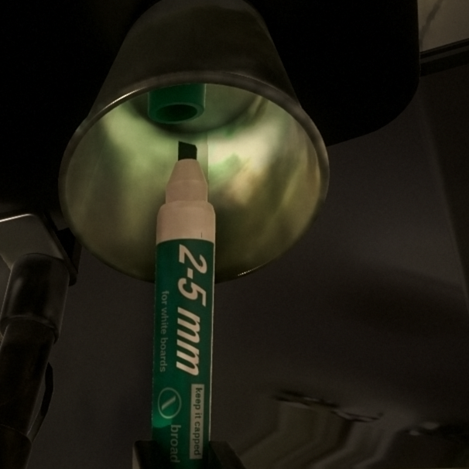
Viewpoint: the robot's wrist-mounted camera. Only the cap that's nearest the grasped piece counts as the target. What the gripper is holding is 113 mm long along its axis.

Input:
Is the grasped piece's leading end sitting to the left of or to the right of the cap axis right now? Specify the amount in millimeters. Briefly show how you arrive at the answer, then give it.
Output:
Leading end at [185, 141], cap at [176, 113]
Gap along the axis ≈ 8.7 mm
Pushed straight in, it lands at [186, 111]
Its miss has a component of 10.0 px to the right
Scale that way ≈ 3.47 px/mm
Offset = 10.0 / 3.47 = 2.9 mm
=> 2.9 mm right

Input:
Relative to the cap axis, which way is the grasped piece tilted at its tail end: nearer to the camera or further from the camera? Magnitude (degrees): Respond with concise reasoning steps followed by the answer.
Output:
If it were straight, the grasped piece would be seen about 71° from end-on
It's seen about 66° from end-on
Its tail end leans 71 - 66 = 5° nearer to the camera, so its leading end points further from the camera
=> 5 degrees nearer

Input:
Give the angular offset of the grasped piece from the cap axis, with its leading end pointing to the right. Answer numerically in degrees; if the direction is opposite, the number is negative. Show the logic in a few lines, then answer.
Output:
Leading end at [185, 141]
50 mm back along its center line: [181, 312]
If it were straight, that would be at [184, 313]
The difference has a component of 2.8 px to the left
At about 3.44 px/mm, that's 2.8 / 3.44 = 0.8 mm
Its tail end leans asin(0.8 / 50) = 1° that way, so its leading end points to the right
=> +1

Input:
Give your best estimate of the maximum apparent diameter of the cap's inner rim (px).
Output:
43

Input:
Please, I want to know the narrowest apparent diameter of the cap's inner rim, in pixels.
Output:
17

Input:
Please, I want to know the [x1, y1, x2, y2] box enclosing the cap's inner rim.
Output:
[154, 104, 197, 121]

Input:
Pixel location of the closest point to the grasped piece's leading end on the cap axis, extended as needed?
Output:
[175, 143]
